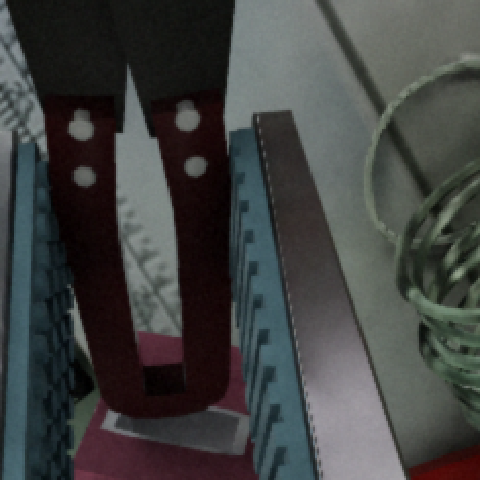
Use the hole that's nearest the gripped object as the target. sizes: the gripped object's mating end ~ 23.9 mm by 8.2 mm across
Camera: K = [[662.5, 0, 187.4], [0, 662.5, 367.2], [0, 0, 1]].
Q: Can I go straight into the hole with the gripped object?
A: No. Tilt the gripped object's back end 6° farther from the camera, pivoting on its leading end. Roll it 20° clockwise, as seen from its back end. Shift the gripped object 1.5 mm right. Then slide it straight in.
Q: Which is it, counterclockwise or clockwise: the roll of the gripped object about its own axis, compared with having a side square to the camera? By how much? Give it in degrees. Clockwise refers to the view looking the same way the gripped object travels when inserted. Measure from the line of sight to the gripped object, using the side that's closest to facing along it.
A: Clockwise, 1°
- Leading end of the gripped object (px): (167, 401)
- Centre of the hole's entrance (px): (177, 422)
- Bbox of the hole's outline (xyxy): [113, 394, 240, 452]
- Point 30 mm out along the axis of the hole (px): (166, 320)
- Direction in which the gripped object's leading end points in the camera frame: [0.03, 0.57, 0.82]
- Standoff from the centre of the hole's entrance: 6.9 mm
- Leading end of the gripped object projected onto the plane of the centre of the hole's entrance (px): (169, 422)
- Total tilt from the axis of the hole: 6°
